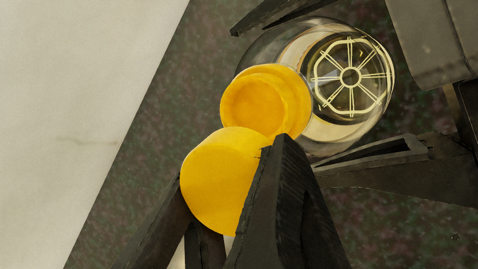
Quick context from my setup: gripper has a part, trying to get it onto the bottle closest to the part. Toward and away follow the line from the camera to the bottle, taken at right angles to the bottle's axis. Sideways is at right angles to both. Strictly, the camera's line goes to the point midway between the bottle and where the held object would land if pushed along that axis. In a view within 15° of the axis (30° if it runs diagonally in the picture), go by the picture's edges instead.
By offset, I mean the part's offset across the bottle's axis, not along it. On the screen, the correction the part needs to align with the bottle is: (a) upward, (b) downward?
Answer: (a) upward

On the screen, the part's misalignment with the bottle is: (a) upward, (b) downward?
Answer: (b) downward

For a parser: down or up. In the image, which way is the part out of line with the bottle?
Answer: down

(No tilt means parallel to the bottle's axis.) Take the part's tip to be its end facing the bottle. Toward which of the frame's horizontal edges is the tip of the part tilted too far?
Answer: Toward the top edge

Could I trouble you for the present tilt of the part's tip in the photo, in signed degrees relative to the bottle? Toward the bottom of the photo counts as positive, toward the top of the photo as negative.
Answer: -10°

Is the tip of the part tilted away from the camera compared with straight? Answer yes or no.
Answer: no

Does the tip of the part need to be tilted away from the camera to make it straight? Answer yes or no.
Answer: yes
